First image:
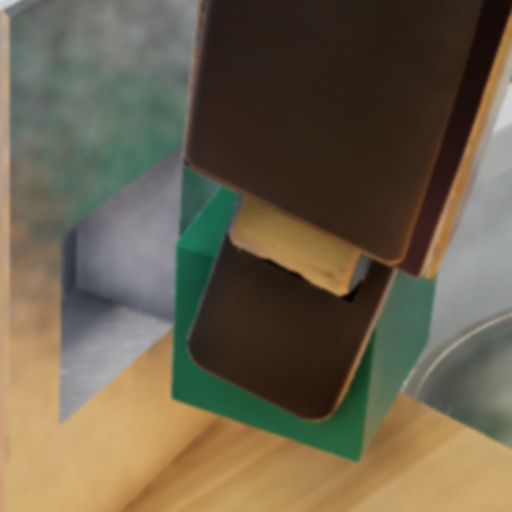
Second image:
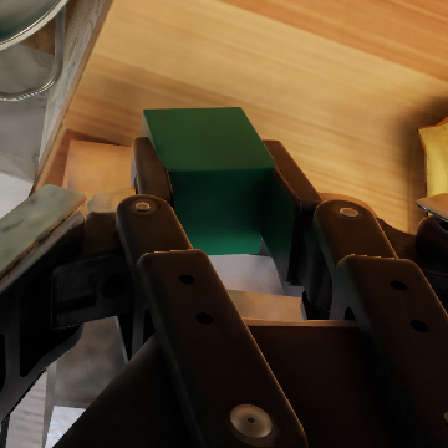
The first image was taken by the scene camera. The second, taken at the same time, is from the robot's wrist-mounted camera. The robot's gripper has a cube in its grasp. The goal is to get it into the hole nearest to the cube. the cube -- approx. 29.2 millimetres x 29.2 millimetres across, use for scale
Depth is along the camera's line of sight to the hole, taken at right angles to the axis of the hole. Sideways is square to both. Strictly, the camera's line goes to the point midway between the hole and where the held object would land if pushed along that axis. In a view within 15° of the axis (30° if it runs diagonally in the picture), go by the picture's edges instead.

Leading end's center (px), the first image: (215, 265)
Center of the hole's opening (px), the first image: (122, 283)
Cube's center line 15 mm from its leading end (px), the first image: (311, 295)
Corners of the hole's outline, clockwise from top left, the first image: (61, 234), (183, 143), (174, 325), (59, 426)
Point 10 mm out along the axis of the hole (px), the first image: (184, 305)
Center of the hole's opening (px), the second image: (253, 250)
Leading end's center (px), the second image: (192, 219)
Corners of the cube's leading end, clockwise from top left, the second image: (134, 188), (226, 185), (259, 254), (153, 259)
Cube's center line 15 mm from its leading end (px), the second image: (199, 178)
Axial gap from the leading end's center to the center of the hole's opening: 0.45 cm
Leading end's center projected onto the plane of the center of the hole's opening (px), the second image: (189, 230)
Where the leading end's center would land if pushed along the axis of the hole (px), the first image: (188, 256)

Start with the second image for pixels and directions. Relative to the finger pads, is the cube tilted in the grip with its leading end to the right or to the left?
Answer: Left

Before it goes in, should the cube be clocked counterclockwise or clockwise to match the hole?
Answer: clockwise

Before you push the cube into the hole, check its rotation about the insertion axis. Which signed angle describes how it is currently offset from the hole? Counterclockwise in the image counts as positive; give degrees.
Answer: +6.8°

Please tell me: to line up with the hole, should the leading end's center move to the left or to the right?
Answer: Right

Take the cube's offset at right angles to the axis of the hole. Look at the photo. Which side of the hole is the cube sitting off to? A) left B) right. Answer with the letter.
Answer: A

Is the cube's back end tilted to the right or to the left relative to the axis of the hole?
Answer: Left

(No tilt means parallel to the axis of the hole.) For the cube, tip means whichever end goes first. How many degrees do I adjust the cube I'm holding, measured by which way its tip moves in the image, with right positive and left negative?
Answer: -6.5°

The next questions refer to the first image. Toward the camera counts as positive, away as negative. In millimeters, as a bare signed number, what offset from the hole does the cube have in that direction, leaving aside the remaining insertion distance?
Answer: -17.6

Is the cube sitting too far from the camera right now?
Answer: Yes
